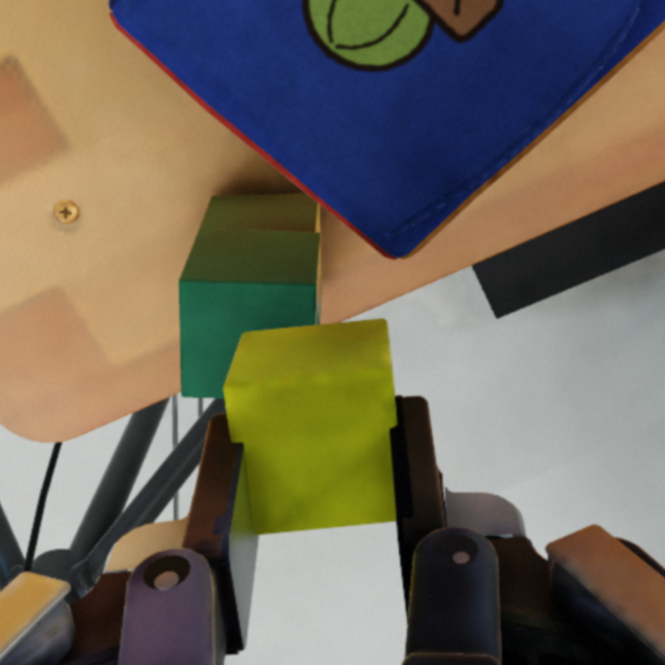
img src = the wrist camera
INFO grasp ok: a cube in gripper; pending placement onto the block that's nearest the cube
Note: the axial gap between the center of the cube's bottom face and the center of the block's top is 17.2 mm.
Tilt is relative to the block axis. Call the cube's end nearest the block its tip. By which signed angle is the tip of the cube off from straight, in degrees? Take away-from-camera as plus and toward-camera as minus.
+8.8°

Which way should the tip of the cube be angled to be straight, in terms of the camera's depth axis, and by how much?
Toward the camera, 8.8°
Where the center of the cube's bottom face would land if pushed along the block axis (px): [324, 348]
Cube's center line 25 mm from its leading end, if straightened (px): [318, 470]
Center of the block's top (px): [247, 343]
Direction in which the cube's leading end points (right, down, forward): [-0.02, -0.21, 0.98]
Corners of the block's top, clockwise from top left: [177, 279], [317, 284], [312, 403], [180, 398]

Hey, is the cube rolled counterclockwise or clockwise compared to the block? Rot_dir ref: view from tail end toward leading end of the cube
Counterclockwise

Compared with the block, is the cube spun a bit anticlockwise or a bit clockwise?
anticlockwise
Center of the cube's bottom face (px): [322, 391]
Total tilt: 8.9 degrees
